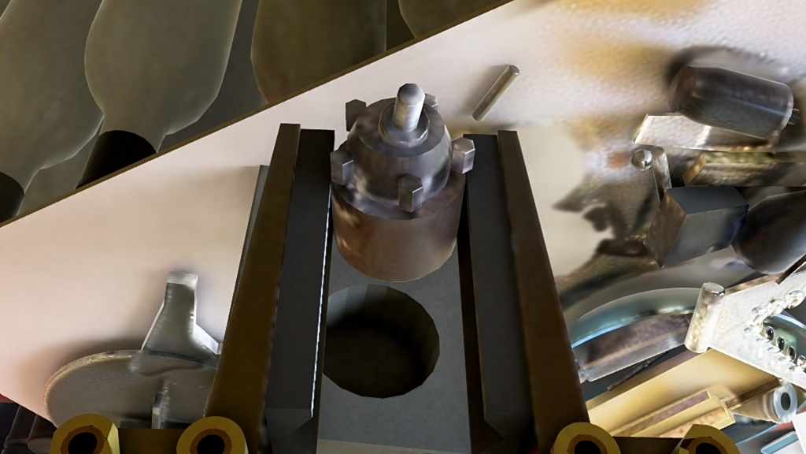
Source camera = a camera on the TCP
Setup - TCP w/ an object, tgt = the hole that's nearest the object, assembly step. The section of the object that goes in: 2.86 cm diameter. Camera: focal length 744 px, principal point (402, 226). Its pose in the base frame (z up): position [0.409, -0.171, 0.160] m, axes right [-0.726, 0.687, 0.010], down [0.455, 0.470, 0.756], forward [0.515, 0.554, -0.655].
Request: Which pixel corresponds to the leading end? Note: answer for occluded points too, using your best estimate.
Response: (395, 237)

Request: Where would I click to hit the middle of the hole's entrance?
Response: (375, 337)

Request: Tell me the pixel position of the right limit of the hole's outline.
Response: (439, 355)

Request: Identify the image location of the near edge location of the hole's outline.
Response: (359, 395)

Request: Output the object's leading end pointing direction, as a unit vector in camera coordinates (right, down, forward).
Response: [-0.04, 0.65, 0.76]

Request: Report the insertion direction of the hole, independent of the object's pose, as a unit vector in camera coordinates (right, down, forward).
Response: [-0.18, 0.65, 0.74]

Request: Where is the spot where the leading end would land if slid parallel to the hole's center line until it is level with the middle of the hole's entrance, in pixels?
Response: (376, 307)

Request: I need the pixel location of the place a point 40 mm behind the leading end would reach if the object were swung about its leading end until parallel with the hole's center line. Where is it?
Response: (429, 109)

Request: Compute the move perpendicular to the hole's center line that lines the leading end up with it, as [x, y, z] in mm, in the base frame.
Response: [0.1, -0.1, 9.5]

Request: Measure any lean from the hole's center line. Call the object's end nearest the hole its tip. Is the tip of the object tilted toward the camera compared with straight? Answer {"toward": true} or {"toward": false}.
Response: {"toward": false}

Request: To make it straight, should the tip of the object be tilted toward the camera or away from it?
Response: The tip should be tilted 2° toward the camera.

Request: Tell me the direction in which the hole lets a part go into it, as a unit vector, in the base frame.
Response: [0.81, 0.59, 0.00]

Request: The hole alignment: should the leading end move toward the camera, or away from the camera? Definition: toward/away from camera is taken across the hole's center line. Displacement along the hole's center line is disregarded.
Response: toward

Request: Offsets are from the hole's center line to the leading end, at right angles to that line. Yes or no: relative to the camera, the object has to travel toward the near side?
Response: Yes

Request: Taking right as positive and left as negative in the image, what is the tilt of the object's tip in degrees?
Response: 8°

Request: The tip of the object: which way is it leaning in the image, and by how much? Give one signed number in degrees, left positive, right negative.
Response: -8°

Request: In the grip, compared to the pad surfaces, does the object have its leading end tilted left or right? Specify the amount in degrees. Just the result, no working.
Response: right, 1 degree

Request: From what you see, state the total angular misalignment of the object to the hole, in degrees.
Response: 8 degrees
